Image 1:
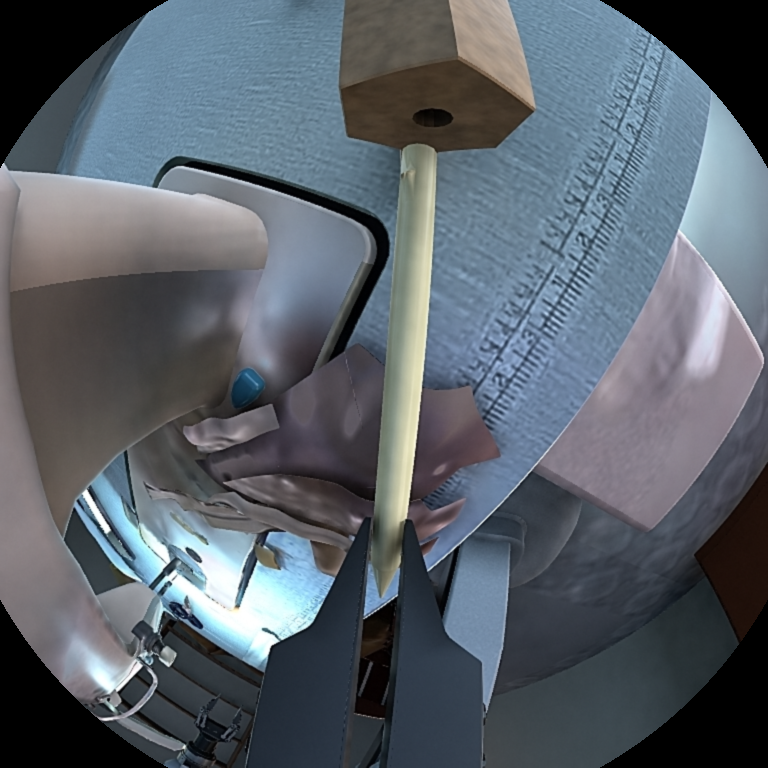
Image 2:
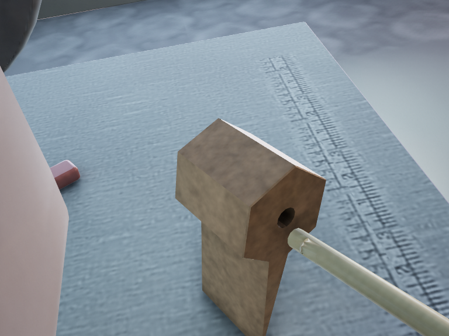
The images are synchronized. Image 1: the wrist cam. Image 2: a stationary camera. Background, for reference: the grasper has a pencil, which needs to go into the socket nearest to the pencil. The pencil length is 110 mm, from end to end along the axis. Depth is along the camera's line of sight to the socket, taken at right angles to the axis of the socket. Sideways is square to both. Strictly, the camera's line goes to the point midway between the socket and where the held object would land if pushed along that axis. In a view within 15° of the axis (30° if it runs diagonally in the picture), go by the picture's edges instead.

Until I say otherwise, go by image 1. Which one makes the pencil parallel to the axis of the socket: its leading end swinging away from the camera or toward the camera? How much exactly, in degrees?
toward, 10°
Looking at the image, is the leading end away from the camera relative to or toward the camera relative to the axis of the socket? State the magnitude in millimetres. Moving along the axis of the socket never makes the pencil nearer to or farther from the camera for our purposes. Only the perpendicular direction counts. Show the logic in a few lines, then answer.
Image 1: leading end at [419, 153], socket at [432, 118]
Image 2: leading end at [295, 237], socket at [286, 217]
Let g be the gap along the axis, d the offset away from image 1's camera, and s the offset to the right in image 1
s ≈ -3.3 mm
In image 1 it looks 8.2 mm out along the axis: 0.85 g + 0.52 d + 0.01 s = 8.2
In image 2 it looks 3.7 mm across the axis (down is positive): 0.62 d - 0.79 s = 3.7
Solving: g = 8.6 mm, d = 1.8 mm
=> away, 1.8 mm
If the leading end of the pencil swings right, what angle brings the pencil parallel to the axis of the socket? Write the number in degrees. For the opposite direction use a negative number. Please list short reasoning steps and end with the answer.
Leading end at [419, 153]
50 mm back along its center line: [403, 380]
If it were straight, that would be at [419, 372]
The difference has a component of 13.6 px left
At about 4.73 px/mm, that's 13.6 / 4.73 = 2.9 mm
Its rear end leans asin(2.9 / 50) = 3° that way, so its leading end points right
=> -3
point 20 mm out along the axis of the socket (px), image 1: [436, 197]
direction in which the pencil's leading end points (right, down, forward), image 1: [0.08, -0.99, -0.15]
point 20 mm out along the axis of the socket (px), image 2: [325, 246]
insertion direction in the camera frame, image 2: [-0.60, -0.44, 0.67]
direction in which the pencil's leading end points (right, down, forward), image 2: [-0.54, -0.31, 0.79]
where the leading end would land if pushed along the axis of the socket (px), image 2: [279, 225]
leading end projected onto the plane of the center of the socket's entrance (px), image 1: [418, 122]
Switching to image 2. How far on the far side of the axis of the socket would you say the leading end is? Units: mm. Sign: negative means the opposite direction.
-0.5
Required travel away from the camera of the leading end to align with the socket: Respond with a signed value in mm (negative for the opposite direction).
0.5
